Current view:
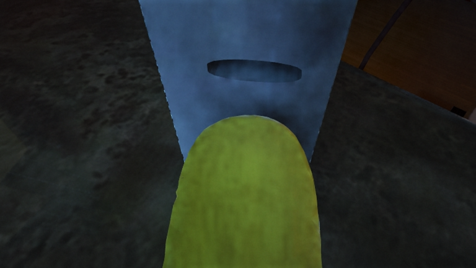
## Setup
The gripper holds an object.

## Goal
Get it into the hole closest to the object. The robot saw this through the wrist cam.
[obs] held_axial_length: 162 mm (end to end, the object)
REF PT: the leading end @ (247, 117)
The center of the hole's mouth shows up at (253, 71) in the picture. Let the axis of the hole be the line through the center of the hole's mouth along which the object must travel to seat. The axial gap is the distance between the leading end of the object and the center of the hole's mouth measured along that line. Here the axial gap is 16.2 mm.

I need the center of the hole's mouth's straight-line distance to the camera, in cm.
6.8 cm

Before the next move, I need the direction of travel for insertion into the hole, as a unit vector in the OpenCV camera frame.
[0.16, -0.73, 0.66]

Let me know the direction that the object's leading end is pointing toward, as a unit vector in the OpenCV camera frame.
[0.03, -0.76, 0.65]

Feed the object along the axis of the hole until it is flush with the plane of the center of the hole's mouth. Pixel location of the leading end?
(256, 71)

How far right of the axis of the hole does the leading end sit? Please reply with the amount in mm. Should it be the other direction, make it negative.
0.7

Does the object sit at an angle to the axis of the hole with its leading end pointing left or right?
Left

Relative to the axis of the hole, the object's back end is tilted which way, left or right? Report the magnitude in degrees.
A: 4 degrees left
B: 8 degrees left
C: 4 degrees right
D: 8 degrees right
D

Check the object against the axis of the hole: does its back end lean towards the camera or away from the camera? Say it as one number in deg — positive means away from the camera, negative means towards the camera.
0
